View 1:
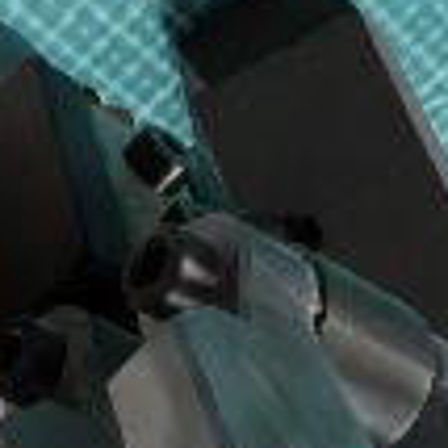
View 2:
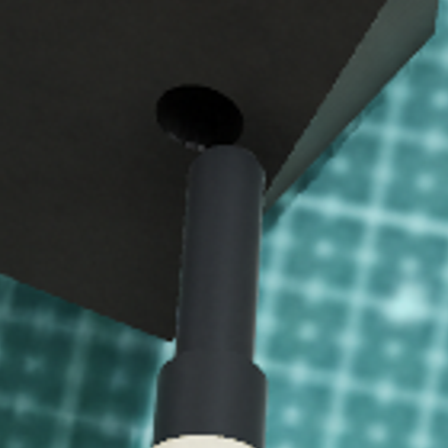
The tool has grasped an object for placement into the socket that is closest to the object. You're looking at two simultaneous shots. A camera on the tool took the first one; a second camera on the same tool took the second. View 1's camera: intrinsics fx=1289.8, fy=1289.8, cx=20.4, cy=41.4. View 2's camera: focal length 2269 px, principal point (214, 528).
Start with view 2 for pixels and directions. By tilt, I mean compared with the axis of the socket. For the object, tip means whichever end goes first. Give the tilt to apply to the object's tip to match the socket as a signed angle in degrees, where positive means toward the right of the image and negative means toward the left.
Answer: +8°

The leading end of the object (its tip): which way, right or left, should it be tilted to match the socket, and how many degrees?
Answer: Right, 8°

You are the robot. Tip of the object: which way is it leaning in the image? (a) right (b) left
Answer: b

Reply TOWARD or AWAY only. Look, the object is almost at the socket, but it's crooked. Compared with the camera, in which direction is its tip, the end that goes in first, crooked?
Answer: AWAY

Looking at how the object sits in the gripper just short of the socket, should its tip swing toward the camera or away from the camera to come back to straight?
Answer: Its tip should swing 2° toward the camera.

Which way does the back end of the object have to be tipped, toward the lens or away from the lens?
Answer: Away from the lens

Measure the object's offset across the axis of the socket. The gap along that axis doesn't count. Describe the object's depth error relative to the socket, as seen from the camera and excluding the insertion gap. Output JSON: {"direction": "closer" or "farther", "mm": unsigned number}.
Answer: {"direction": "farther", "mm": 2.1}

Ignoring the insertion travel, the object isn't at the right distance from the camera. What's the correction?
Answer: Bring it closer to the camera.

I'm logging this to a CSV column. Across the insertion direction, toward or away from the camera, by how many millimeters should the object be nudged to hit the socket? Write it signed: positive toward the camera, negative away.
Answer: 2.1

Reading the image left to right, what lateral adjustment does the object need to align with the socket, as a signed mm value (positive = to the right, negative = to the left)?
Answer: -3.3 mm

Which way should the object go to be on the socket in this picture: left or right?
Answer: left
